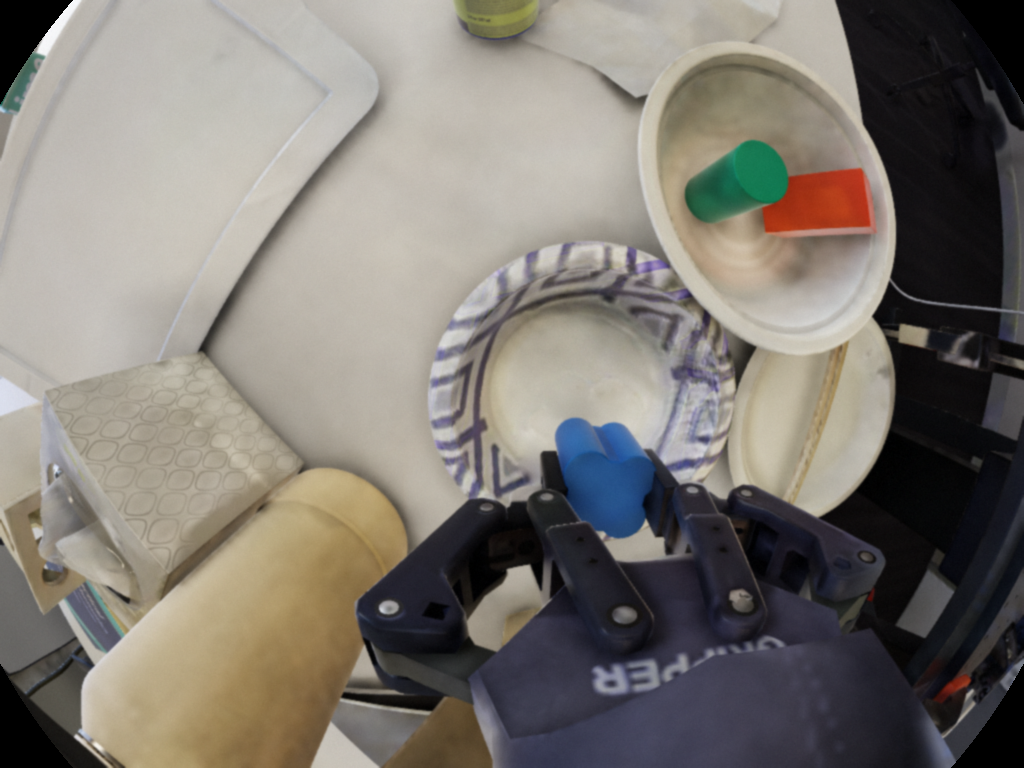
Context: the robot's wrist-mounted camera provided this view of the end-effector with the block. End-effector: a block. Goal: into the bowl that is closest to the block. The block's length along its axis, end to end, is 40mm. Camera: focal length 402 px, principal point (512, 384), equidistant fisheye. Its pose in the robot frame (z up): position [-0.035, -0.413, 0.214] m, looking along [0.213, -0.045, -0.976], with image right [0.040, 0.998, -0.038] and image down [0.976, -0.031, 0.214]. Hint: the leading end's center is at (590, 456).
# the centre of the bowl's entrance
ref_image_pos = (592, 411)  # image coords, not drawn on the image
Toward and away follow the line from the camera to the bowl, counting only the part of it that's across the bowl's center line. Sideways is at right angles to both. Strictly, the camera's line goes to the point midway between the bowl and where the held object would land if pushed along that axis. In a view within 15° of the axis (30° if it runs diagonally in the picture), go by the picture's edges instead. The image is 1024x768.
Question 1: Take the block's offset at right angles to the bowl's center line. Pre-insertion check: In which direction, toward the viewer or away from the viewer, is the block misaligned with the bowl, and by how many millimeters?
Away from the viewer, 19.0 mm

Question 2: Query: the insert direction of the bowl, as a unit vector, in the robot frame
[0.00, 0.00, -1.00]

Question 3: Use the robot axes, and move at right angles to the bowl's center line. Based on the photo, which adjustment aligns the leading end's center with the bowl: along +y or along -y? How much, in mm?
1.0 mm +y

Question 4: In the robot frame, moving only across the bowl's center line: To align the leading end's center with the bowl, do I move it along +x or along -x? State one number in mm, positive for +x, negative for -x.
-21.2

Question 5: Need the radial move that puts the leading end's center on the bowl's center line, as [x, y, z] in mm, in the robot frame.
[-21.2, 1.0, 0.0]

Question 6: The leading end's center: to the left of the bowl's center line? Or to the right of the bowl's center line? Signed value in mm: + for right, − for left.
-9.4

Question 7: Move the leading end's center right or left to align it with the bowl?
Right

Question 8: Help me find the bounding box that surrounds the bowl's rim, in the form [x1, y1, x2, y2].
[453, 269, 717, 530]

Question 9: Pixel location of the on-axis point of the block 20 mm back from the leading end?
(597, 475)

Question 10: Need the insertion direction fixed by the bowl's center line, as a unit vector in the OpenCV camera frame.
[0.04, -0.21, 0.98]

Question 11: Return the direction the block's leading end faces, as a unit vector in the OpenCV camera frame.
[0.02, -0.22, 0.98]

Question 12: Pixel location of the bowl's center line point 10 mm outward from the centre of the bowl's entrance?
(596, 418)

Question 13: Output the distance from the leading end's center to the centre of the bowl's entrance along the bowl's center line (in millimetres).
1.9

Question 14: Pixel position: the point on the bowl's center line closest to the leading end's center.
(593, 412)

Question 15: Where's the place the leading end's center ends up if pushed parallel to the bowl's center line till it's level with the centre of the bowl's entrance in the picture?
(589, 455)

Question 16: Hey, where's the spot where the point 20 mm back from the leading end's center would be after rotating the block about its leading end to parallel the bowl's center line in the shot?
(597, 474)
